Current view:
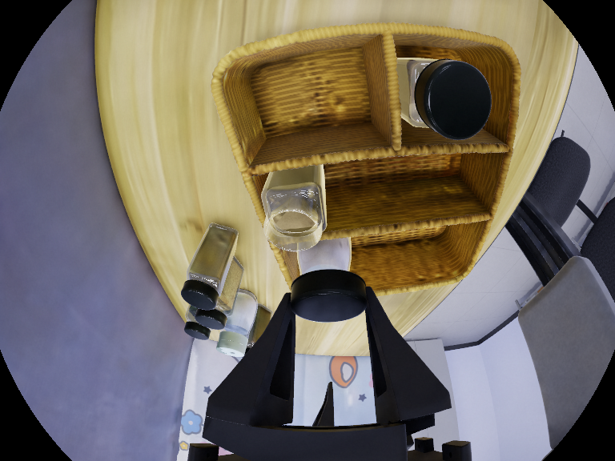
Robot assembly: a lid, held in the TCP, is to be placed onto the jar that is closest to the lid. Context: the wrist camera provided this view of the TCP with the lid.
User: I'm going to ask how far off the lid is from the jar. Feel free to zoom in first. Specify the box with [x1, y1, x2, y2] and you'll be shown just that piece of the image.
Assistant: [190, 150, 410, 370]
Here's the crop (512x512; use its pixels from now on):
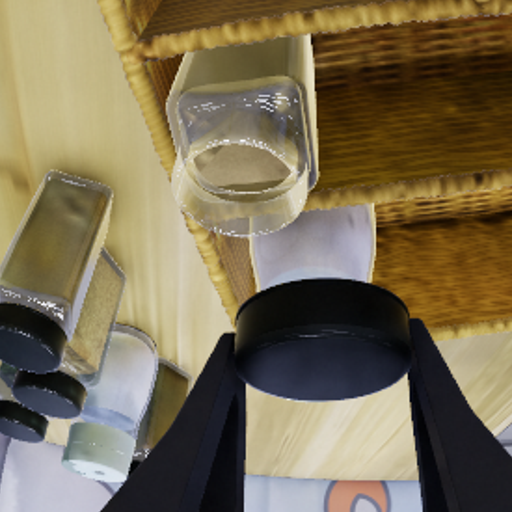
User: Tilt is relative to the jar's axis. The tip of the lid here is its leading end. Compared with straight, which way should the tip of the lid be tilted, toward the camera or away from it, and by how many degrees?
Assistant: Away from the camera, 5.7°
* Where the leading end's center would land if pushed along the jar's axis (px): [319, 231]
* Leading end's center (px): [322, 324]
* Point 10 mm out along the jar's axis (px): [235, 218]
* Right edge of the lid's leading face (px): [407, 325]
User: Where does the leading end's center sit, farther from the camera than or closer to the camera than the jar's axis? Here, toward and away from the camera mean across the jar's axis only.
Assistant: Farther
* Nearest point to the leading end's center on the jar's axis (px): [226, 286]
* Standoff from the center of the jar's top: 32 mm
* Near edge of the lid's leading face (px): [331, 276]
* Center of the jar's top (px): [238, 192]
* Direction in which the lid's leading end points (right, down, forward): [0.03, -0.73, 0.68]
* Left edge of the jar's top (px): [170, 189]
